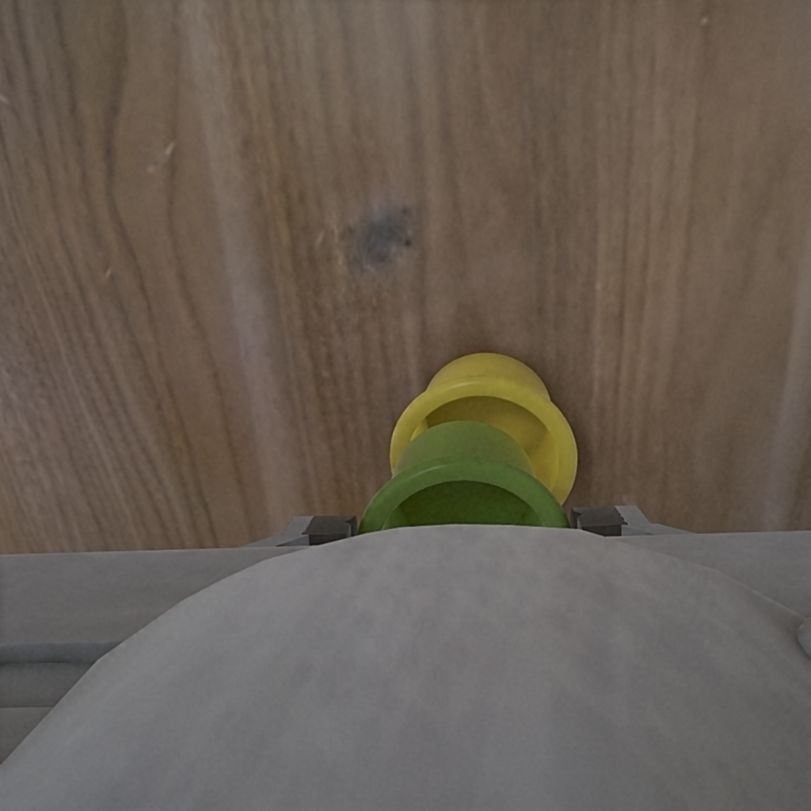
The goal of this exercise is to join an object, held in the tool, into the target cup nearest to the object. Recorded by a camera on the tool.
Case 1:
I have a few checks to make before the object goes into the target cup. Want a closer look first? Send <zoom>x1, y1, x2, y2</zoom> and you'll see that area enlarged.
<zoom>330, 350, 640, 660</zoom>
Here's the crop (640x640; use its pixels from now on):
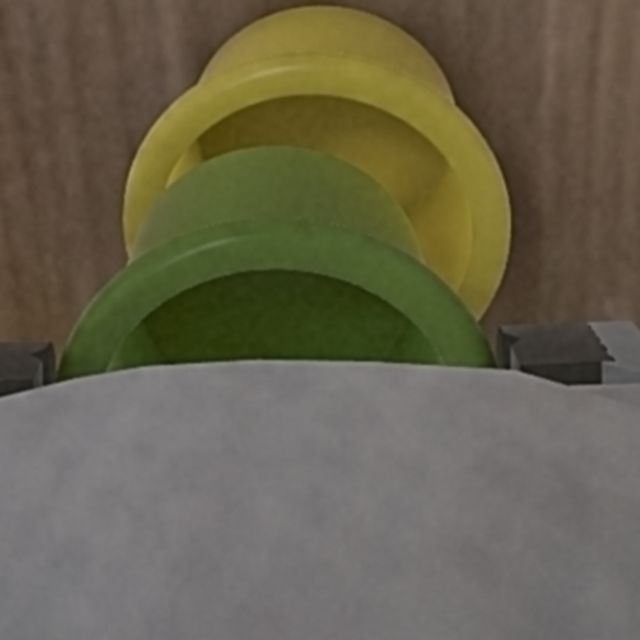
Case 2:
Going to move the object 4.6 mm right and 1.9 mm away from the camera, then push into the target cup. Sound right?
Not yet. Swing the object's tail end 4° left and 4° away from the camera, pivoting on its leading end. Then make that move, and guide it straight in.
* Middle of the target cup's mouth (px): (313, 237)
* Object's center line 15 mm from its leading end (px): (275, 335)
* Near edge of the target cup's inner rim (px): (328, 96)
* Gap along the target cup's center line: 15.2 mm
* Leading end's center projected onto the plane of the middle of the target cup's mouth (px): (282, 222)
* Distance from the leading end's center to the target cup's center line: 5.0 mm
